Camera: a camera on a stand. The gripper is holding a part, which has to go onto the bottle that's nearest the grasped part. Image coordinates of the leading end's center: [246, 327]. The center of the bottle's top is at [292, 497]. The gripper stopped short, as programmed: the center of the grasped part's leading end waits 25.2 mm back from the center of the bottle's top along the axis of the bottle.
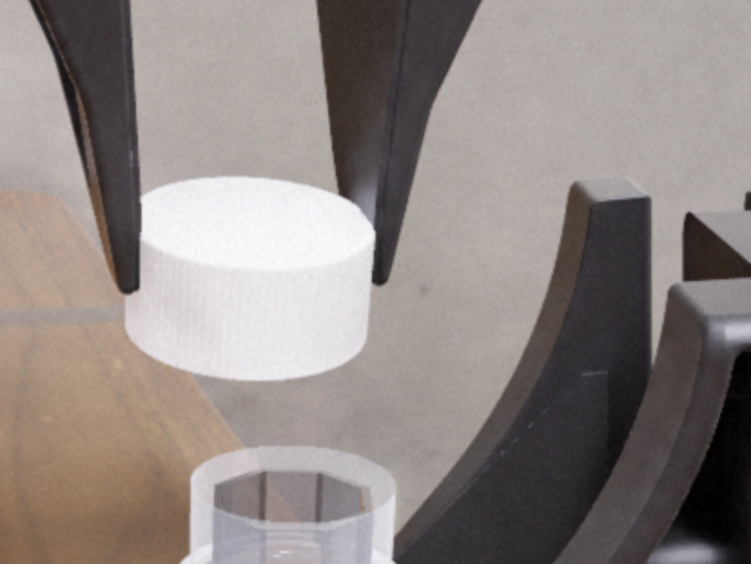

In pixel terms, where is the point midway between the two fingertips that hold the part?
[241, 277]

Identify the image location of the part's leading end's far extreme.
[249, 279]

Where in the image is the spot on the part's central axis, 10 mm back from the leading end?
[249, 267]

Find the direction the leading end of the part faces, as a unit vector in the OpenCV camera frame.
[-0.09, 0.88, 0.47]

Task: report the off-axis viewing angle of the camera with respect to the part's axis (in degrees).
65

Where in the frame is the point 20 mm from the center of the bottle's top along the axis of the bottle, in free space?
[295, 375]

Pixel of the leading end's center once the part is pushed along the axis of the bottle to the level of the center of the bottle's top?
[244, 479]

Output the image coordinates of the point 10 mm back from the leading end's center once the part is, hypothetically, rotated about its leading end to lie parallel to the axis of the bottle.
[247, 264]

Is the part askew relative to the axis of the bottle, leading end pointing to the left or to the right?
Left

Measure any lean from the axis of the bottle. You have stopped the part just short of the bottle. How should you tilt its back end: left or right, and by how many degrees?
Left, 2°

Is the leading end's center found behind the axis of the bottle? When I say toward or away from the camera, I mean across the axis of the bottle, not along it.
Yes

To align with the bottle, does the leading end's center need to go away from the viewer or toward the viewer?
Toward

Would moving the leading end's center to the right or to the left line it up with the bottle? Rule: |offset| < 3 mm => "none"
Right

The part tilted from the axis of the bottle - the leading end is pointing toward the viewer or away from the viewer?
Away
